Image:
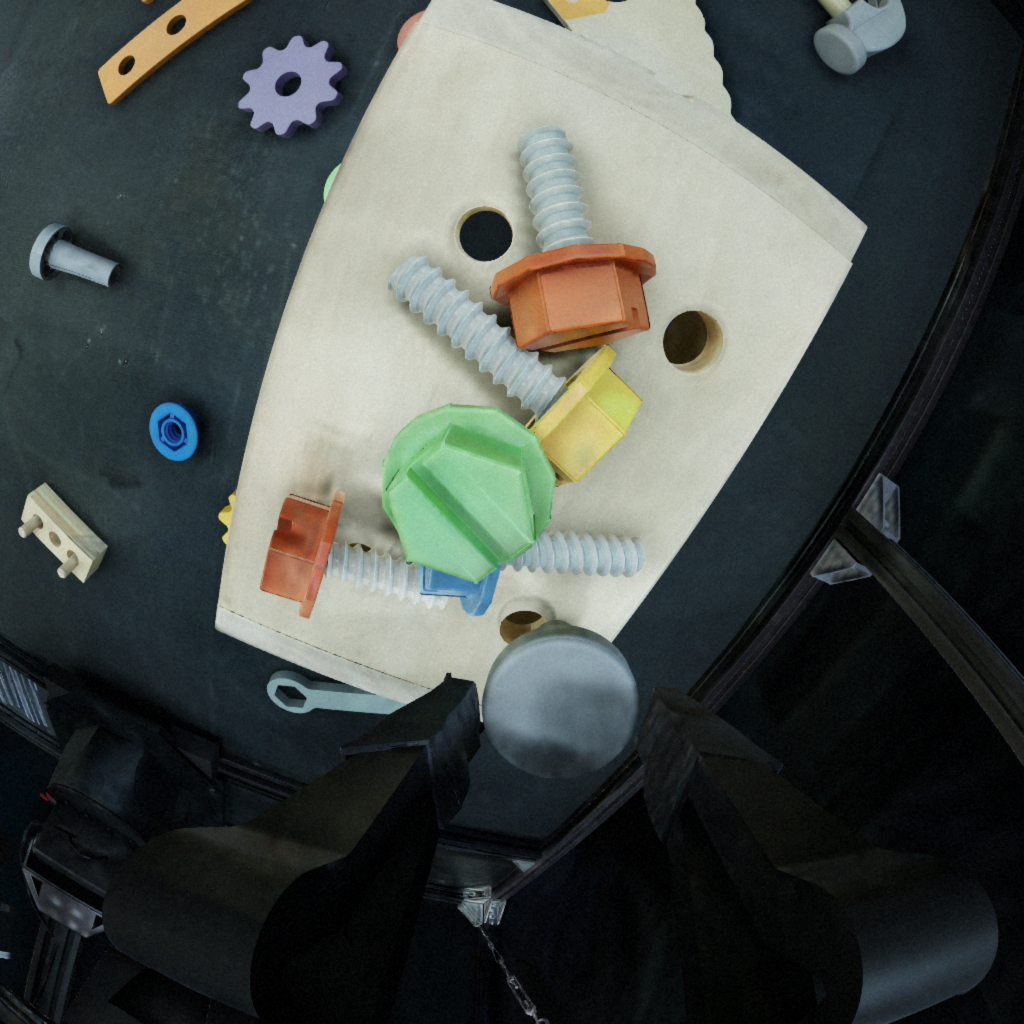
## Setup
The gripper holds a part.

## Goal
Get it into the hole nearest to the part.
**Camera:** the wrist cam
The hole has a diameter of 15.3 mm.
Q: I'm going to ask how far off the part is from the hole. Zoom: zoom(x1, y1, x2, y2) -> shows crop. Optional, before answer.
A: zoom(410, 540, 670, 800)
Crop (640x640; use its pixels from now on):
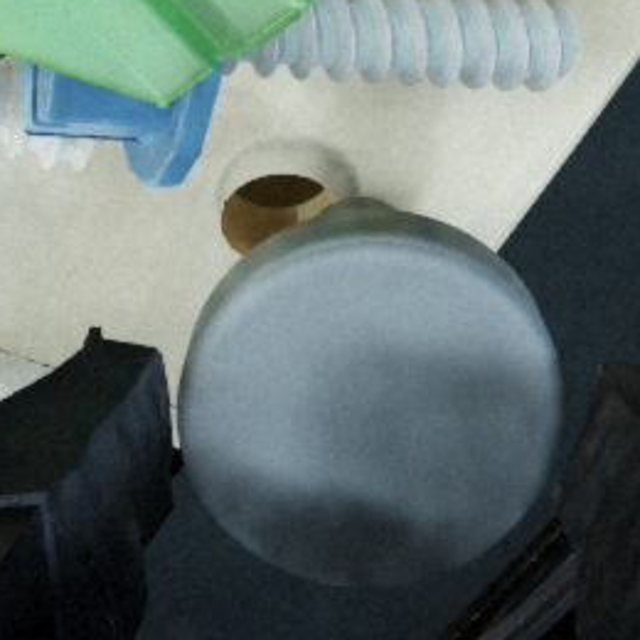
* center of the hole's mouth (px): (281, 221)
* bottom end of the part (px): (359, 250)
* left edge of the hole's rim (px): (220, 225)
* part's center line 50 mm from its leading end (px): (370, 404)
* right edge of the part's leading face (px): (416, 245)
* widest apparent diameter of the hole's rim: 121 px
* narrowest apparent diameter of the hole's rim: 90 px
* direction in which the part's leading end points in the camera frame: [0.06, -0.02, 1.00]
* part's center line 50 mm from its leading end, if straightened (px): (397, 594)
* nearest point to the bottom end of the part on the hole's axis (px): (282, 257)
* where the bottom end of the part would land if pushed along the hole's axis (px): (354, 214)
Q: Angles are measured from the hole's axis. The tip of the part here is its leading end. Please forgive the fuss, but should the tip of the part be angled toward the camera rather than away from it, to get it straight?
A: Yes
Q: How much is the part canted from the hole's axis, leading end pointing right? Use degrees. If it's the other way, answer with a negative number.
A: 1.7
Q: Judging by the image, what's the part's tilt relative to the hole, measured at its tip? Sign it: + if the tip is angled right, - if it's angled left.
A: 1.7°
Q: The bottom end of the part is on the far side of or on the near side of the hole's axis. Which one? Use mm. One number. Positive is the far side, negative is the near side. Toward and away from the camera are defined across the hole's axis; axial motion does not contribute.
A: -0.1
